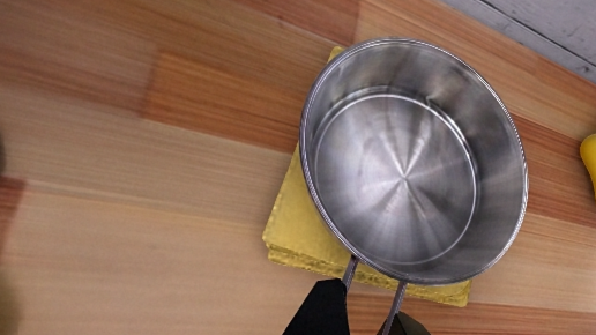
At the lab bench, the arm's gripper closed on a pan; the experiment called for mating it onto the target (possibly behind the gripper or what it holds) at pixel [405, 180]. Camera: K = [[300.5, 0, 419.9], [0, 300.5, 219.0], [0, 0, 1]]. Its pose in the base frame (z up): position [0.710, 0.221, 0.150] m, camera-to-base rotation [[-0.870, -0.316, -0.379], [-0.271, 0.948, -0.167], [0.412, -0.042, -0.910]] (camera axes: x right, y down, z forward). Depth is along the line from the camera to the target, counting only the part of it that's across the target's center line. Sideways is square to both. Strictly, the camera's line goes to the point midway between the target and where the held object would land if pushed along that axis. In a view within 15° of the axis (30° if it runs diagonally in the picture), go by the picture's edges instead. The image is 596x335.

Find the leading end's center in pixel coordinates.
(404, 177)
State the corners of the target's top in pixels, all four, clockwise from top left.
(334, 39), (507, 135), (466, 301), (256, 247)
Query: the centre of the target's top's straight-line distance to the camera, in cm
15.6 cm
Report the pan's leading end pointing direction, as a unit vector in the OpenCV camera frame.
[-0.46, 0.16, 0.88]
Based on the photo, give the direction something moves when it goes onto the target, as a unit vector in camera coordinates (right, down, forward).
[-0.41, 0.04, 0.91]
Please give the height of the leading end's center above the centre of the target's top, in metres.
0.009 m
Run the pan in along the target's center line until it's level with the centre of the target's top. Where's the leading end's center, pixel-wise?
(398, 180)
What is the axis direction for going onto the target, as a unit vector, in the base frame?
[0.00, 0.00, -1.00]
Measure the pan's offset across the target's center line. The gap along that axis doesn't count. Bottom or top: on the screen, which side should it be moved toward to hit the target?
bottom
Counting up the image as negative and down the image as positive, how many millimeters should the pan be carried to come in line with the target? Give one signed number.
+2 mm
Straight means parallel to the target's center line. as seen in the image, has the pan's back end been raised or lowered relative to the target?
it's been raised.
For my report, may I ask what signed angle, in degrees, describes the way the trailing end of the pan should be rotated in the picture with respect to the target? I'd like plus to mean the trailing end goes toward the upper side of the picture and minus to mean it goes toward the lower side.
-5°
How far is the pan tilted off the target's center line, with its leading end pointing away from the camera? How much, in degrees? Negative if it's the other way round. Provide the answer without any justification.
-6
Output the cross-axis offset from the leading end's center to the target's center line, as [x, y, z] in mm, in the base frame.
[-3.8, -1.3, 0.0]
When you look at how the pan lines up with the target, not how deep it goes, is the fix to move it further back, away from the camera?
Yes
